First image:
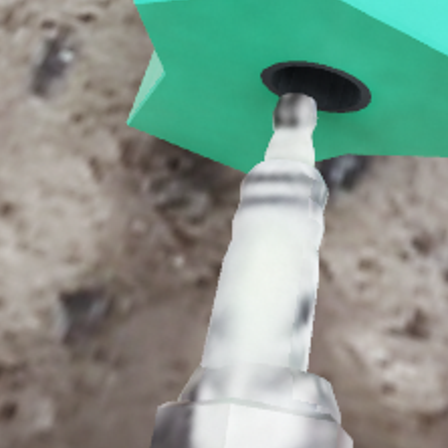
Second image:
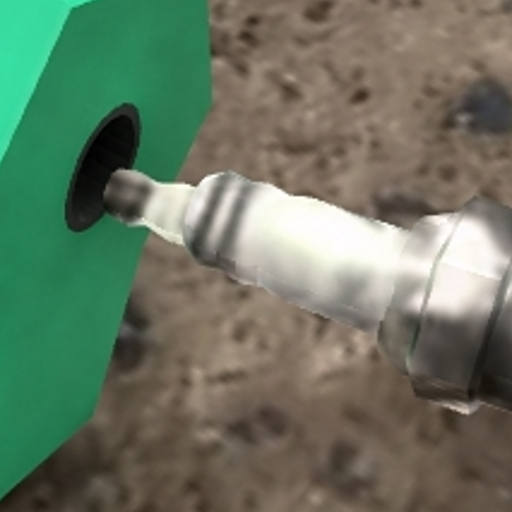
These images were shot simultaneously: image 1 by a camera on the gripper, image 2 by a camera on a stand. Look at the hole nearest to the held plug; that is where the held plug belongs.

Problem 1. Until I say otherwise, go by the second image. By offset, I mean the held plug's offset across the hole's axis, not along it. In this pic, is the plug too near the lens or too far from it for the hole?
Too near

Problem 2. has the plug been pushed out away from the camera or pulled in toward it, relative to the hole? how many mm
pulled in toward the camera, 1 mm

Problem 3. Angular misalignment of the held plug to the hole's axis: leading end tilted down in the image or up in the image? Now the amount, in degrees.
10° down

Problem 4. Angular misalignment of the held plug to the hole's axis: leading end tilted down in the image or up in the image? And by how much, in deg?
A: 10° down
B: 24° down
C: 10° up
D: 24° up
A

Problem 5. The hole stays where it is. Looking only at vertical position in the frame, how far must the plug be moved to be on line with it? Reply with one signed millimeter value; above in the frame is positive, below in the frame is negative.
+2 mm

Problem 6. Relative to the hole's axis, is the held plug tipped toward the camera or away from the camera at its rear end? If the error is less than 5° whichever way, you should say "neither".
neither

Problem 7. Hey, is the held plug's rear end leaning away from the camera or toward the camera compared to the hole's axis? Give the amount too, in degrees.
4° toward
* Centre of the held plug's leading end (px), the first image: (296, 103)
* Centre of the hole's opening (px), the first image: (315, 87)
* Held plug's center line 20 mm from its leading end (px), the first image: (274, 246)
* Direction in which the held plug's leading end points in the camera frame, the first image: [0.12, -0.83, 0.55]
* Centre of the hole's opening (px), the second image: (103, 169)
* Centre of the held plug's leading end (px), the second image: (114, 192)
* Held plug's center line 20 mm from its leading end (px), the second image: (275, 243)
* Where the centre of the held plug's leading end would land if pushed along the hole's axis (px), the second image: (94, 181)
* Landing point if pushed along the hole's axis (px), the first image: (301, 85)
